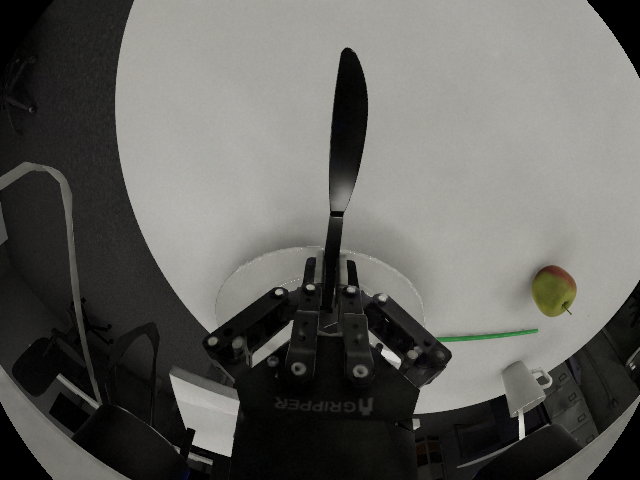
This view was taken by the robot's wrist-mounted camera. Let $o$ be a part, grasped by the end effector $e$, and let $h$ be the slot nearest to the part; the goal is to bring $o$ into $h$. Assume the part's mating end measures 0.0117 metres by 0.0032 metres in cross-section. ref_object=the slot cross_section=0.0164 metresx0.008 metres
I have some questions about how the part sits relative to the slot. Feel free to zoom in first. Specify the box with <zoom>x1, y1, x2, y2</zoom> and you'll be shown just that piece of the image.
<zoom>270, 230, 370, 330</zoom>
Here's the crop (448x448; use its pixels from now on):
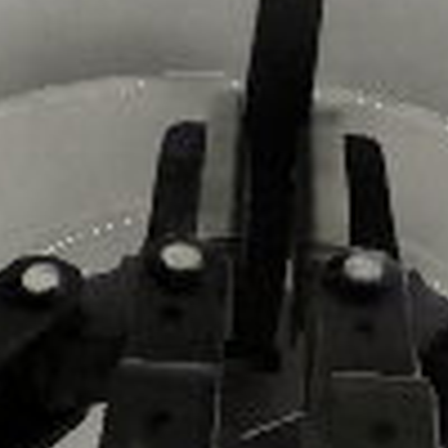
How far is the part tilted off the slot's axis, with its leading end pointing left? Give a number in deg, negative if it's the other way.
-1
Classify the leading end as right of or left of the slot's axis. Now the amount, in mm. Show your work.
Leading end at [244, 353], slot at [243, 358]
Gap along the axis ≈ 2.1 mm
Pushed straight in, it lands at [242, 360]
Its miss has a component of 0.0 px right
Scale that way ≈ 4.74 px/mm
Offset = 0.0 / 4.74 = 0.0 mm
Answer: 0.0 mm
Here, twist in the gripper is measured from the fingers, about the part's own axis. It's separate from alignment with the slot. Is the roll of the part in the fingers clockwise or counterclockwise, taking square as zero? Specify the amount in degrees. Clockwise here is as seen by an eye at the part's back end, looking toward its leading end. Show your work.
Across its leading end, its midline runs from [217, 352] to [270, 353]
Square in the fingers, that would run from [217, 351] to [270, 354]
So it's rolled about 2° counterclockwise
Answer: 2° counterclockwise
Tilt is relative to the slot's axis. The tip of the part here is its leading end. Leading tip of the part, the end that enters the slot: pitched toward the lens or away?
Away
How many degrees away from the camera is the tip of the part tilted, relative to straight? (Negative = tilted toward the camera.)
14°
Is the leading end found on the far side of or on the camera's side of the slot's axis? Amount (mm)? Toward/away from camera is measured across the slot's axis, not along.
0.6 mm to the camera's side
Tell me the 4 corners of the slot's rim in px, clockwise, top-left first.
[204, 342], [281, 347], [282, 374], [204, 369]
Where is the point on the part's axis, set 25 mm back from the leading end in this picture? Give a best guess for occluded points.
[252, 288]
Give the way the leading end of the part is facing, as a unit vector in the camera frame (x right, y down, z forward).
[-0.05, 0.71, 0.70]
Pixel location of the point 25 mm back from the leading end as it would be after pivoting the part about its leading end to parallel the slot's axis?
[257, 265]
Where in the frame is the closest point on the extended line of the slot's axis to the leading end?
[244, 351]
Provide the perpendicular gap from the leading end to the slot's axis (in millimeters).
0.6
